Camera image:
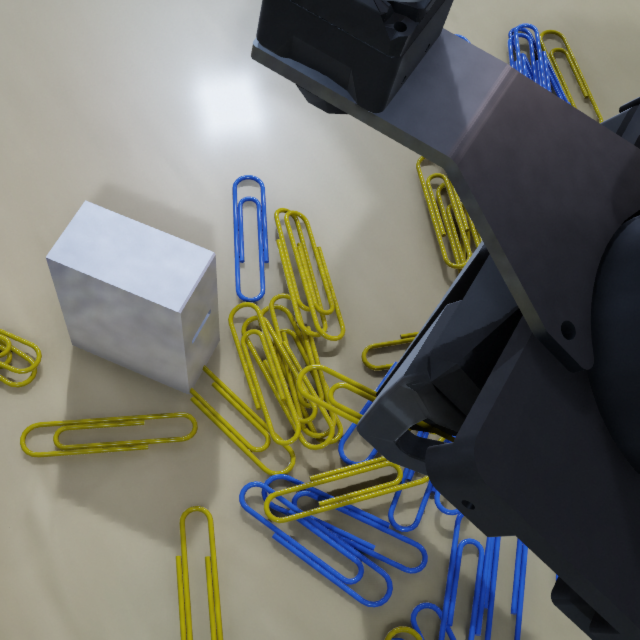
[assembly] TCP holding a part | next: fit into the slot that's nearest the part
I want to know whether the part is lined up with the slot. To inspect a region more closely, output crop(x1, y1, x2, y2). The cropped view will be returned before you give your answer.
crop(70, 200, 380, 510)
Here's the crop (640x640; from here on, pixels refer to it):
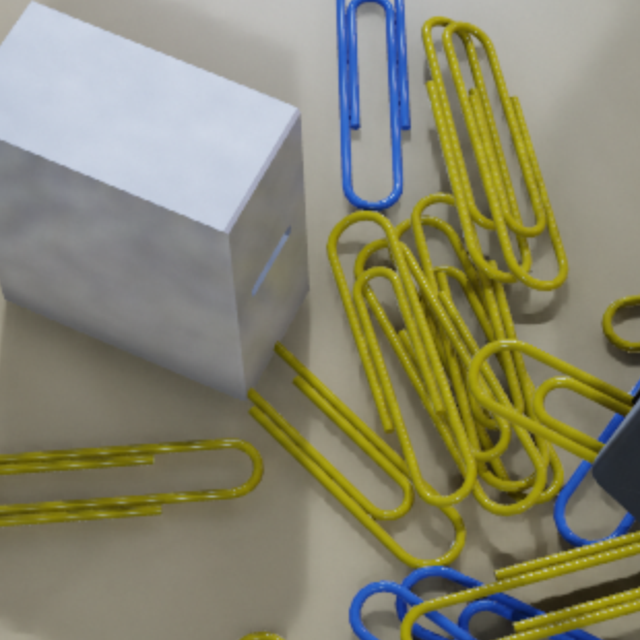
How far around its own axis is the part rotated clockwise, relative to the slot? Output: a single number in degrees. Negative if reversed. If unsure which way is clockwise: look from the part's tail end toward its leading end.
-3
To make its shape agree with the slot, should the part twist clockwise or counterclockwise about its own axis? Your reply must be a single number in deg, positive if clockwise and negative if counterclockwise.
3
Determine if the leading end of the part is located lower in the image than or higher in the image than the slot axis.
lower
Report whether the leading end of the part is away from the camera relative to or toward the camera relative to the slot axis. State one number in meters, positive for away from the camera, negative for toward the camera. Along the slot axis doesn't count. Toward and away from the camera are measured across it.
-0.0055
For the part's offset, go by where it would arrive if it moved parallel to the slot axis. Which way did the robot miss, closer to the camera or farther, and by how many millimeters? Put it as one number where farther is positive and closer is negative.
-5.5 mm
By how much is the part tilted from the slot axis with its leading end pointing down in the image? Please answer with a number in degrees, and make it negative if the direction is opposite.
-4
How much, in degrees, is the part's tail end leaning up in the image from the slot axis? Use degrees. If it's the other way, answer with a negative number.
-4
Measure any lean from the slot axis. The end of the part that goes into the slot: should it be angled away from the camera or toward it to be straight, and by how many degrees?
Toward the camera, 3°
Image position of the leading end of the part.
(472, 358)
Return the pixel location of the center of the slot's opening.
(271, 260)
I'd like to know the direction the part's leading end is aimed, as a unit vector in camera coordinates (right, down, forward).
[-0.88, -0.43, 0.21]
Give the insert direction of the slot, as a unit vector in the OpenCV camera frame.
[-0.92, -0.37, 0.16]
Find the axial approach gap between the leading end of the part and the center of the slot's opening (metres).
0.0315 m
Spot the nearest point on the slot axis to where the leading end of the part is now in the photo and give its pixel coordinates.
(483, 348)
